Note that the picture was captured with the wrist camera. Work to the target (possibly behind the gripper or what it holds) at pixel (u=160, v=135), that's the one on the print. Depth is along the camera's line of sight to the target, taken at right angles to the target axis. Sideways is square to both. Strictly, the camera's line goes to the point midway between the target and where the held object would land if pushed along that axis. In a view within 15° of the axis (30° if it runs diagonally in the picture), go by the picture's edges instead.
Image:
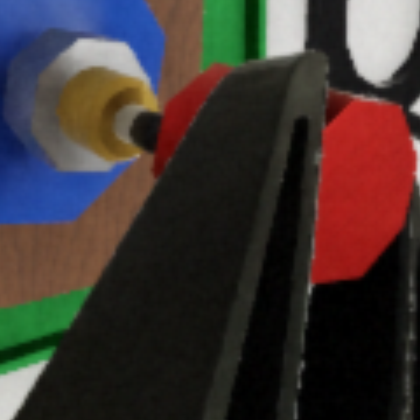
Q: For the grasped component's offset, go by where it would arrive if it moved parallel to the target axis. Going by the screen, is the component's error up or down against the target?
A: The error is up on the screen.

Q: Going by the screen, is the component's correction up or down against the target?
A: The correction is down on the screen.

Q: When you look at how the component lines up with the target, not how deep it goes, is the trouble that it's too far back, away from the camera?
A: No

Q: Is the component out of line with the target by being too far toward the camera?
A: Yes
